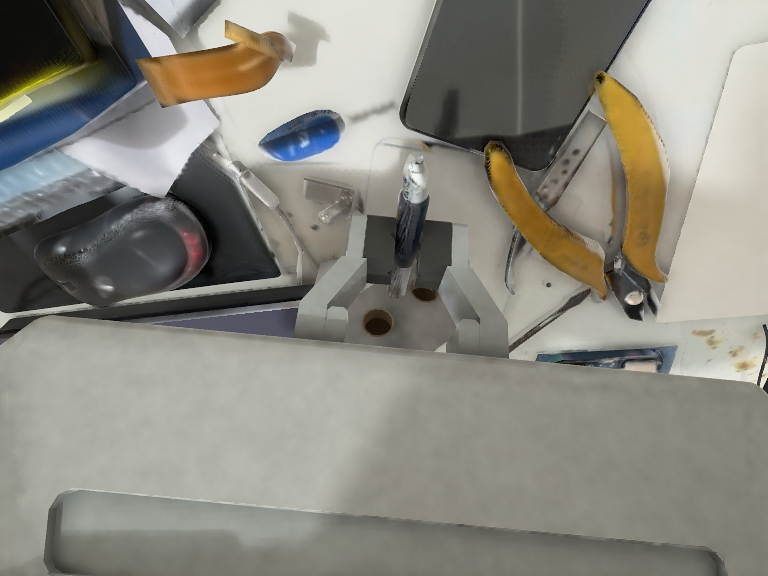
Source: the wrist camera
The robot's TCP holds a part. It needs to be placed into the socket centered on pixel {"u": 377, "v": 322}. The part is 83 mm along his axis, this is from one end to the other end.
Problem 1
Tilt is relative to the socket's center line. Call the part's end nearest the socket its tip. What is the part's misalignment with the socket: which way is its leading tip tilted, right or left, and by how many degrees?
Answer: Left, 2 degrees
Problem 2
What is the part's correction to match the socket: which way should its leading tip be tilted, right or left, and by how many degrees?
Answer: Right, 2 degrees
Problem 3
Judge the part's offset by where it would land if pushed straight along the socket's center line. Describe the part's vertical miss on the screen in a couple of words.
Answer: Too far up
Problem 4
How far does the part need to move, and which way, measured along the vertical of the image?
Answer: 10 mm toward the bottom
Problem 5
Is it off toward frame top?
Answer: Yes
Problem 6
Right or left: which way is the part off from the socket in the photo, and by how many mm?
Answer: Right, 8 mm
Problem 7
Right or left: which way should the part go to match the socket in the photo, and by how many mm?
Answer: Left, 8 mm
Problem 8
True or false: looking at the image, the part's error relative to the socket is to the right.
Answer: True
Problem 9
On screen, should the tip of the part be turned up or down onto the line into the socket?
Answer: up
